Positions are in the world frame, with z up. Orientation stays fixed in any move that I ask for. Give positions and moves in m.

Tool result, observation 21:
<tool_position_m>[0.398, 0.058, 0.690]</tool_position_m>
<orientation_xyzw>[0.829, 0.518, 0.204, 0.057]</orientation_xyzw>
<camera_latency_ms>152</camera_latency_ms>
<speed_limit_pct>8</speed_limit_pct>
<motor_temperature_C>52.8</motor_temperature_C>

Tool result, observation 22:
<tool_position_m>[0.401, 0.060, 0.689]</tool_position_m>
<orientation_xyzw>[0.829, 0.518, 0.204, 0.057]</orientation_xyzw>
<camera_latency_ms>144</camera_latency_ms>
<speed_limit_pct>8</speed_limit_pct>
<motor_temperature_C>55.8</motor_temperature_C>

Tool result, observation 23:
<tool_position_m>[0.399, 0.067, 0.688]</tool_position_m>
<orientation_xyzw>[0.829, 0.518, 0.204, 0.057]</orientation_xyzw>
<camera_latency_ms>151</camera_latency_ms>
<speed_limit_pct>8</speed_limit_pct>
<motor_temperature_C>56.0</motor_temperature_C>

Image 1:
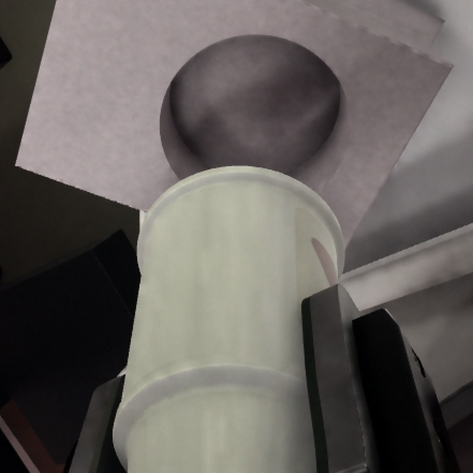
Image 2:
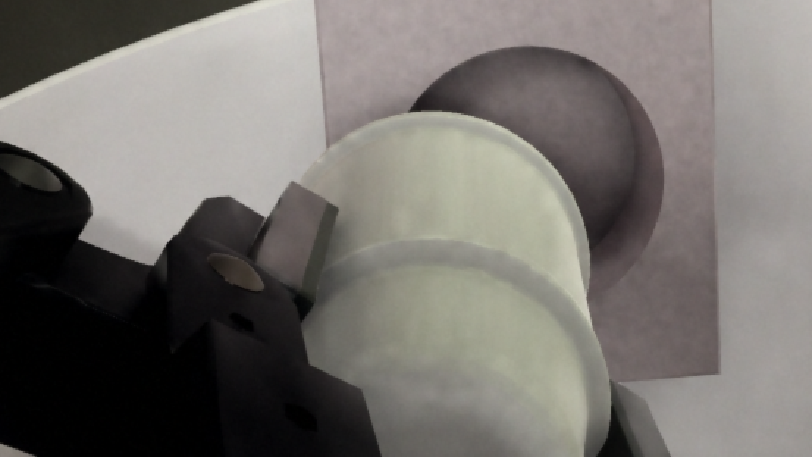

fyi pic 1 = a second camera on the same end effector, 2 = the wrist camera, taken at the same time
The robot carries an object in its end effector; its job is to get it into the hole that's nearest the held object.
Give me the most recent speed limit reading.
8%
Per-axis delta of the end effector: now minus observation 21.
[0.001, 0.009, -0.002]
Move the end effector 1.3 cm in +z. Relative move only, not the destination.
[0.000, 0.000, 0.013]
